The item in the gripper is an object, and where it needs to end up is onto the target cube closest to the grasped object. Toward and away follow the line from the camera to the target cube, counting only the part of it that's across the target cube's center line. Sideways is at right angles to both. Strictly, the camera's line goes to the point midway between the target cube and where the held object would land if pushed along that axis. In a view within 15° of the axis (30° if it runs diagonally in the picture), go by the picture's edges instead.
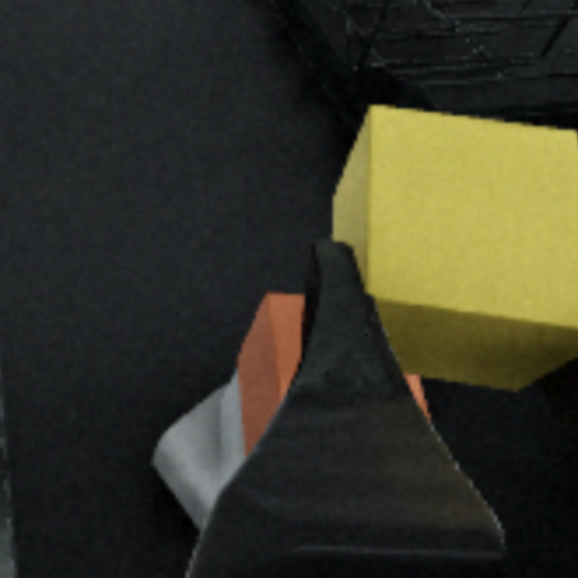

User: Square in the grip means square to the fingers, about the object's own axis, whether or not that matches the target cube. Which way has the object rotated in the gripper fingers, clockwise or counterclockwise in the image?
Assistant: Clockwise
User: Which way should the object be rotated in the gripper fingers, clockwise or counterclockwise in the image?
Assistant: Counterclockwise
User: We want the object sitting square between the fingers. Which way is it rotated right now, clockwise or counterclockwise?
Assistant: Right now it's rotated clockwise, by 7°.
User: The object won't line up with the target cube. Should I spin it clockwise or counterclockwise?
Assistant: Spin it 10° counterclockwise.
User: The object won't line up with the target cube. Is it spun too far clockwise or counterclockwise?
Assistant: It's spun 10° too far clockwise.
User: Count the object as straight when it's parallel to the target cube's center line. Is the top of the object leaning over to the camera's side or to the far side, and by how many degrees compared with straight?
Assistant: To the camera's side, 15 degrees.
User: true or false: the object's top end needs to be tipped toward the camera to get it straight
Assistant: false
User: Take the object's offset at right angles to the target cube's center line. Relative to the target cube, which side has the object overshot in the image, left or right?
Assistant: Right
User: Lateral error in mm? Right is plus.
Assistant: 3.0 mm
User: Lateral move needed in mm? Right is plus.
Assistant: -3.0 mm
